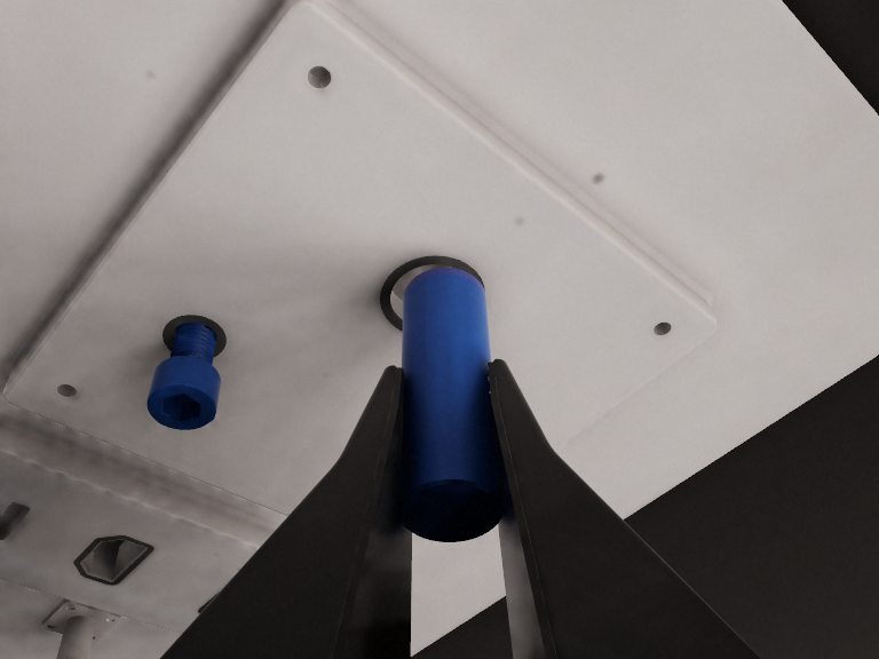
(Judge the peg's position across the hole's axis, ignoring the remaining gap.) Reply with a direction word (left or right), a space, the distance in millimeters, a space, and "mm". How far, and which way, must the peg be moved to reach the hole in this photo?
left 2.3 mm
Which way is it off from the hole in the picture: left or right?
Right
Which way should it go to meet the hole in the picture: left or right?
Left
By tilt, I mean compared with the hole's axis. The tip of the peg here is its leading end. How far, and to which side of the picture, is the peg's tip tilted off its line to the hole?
4° to the right
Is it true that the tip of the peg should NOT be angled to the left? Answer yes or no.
no
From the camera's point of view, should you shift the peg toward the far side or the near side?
The far side
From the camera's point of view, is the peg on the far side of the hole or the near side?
The near side
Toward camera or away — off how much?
4.9 mm toward the camera.
